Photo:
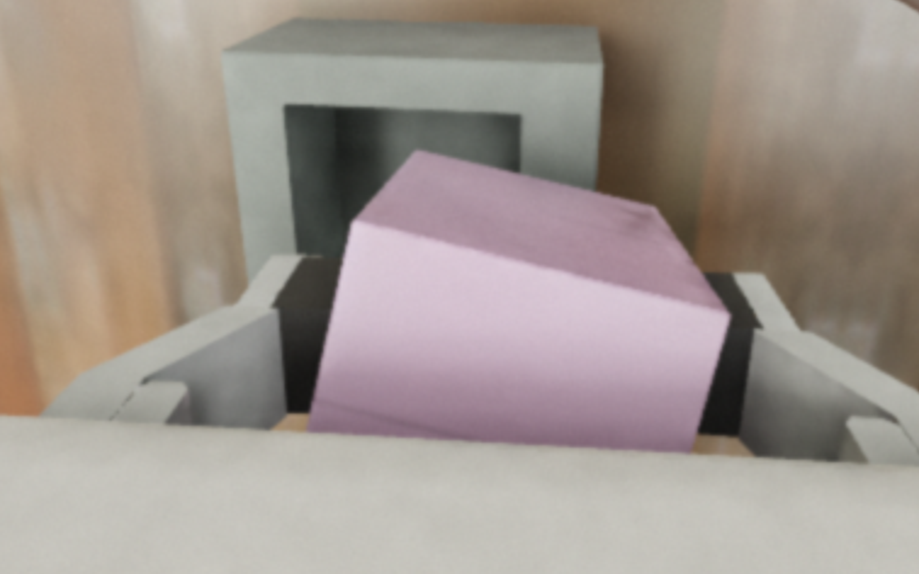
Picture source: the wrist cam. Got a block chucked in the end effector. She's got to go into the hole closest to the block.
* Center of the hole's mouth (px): (403, 219)
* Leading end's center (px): (506, 293)
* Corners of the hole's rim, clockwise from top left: (282, 103), (521, 113), (517, 328), (301, 310)
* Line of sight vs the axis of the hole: 31°
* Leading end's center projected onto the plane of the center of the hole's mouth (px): (510, 267)
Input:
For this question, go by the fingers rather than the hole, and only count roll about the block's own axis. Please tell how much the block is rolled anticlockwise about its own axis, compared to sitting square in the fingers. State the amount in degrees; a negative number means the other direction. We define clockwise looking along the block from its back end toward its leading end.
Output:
-12
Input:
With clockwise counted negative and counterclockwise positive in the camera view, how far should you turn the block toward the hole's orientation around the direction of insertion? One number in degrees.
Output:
+12°
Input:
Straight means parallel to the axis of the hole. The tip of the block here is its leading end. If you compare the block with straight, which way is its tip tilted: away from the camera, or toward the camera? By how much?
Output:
Away from the camera, 12 degrees
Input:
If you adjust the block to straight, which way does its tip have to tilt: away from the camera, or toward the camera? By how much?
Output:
Toward the camera, 12 degrees
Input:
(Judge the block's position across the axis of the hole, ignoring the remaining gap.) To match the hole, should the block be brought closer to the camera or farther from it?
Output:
Closer
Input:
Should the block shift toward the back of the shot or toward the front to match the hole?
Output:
Toward the front
